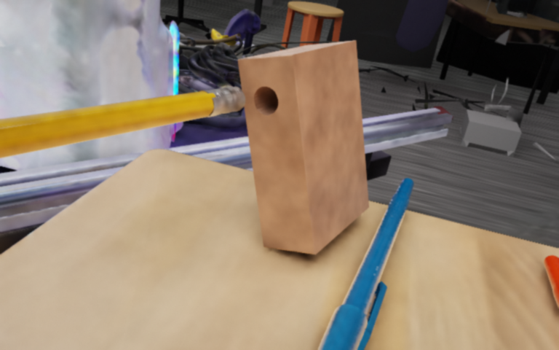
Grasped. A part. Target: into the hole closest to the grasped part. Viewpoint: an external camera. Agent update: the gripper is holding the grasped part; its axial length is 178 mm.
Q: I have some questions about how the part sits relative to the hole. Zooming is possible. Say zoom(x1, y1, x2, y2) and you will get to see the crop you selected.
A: zoom(160, 0, 310, 150)
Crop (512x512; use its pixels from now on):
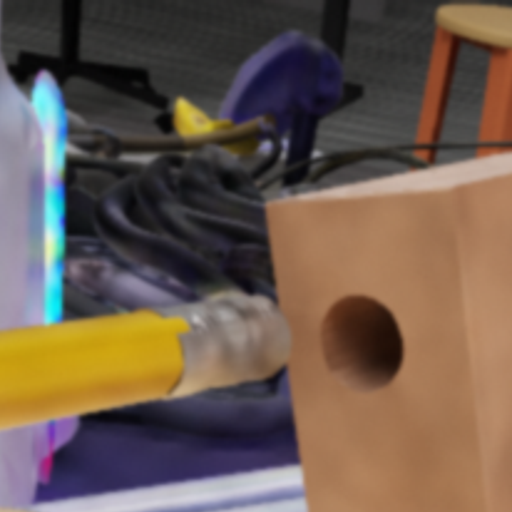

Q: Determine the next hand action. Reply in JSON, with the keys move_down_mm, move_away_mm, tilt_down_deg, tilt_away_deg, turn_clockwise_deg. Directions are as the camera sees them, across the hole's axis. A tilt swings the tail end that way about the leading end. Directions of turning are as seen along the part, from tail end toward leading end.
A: {"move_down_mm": 3.5, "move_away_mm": -4.0, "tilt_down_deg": 4, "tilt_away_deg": 1, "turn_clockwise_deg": 0}

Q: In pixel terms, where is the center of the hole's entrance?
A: (360, 343)

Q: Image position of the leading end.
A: (256, 337)

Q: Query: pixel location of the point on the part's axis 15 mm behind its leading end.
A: (150, 355)

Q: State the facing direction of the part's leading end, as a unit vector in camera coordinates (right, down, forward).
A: [0.54, -0.22, 0.82]

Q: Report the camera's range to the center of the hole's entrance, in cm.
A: 17.5 cm

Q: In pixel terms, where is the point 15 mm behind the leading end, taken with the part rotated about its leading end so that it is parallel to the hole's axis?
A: (153, 369)

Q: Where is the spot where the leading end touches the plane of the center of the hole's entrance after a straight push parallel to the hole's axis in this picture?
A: (317, 319)

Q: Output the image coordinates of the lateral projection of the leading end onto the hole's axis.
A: (301, 363)
